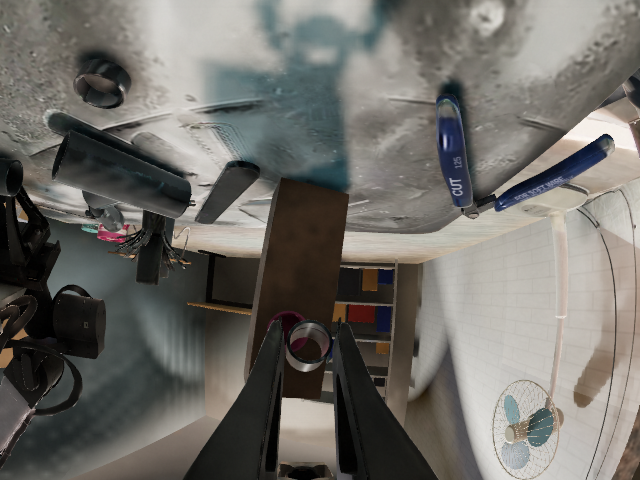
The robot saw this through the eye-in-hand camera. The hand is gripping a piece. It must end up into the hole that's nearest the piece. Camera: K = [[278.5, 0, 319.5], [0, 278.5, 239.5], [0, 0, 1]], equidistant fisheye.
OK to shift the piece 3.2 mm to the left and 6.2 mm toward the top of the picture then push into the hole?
Not yet. Swing the piece's rear end 8° to the right and 26° toward the bottom of the picture, pivoting on its leading end. Then make that move, and guide it straight in.
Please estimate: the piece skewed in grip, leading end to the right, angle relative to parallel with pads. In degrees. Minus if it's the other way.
-4
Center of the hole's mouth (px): x=288, y=332
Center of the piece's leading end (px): x=304, y=353
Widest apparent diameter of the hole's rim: 38 px
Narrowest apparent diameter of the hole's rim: 37 px
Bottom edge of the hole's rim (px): x=288, y=350
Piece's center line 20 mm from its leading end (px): x=308, y=343
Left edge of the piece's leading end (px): x=285, y=354
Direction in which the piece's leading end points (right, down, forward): [-0.13, 0.57, 0.81]
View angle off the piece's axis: 13°
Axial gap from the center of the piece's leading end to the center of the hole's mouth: 25.9 mm
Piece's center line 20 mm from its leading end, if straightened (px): x=316, y=364
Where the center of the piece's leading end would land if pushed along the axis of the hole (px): x=293, y=342
